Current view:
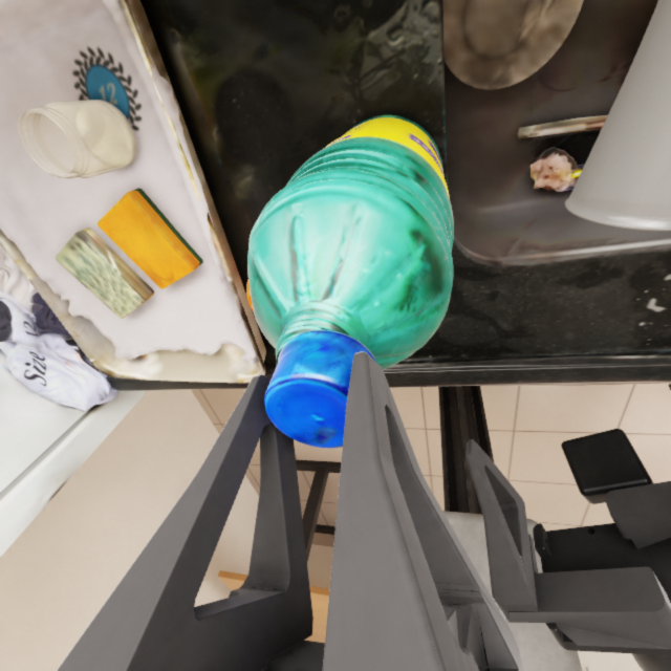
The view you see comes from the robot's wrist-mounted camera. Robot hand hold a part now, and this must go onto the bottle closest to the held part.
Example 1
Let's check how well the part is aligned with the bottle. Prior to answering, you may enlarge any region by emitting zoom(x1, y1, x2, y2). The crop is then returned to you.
zoom(240, 270, 420, 450)
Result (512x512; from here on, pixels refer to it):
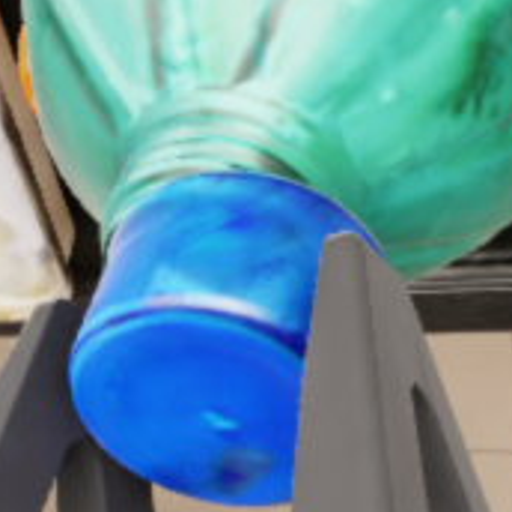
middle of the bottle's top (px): (203, 286)
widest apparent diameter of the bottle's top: 219 px
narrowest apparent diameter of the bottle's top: 154 px
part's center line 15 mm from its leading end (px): (224, 379)
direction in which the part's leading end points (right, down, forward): [0.19, -0.59, 0.78]
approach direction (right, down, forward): [0.20, -0.59, 0.78]
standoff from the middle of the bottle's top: 1.7 mm
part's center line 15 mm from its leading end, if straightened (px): (222, 379)
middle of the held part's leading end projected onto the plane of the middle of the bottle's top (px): (255, 275)

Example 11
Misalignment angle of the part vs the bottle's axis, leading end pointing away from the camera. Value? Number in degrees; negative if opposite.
0

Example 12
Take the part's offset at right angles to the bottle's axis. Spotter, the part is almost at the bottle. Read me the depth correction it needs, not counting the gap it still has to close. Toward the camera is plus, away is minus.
-4.8 mm

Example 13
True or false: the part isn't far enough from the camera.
True
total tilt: 1 deg
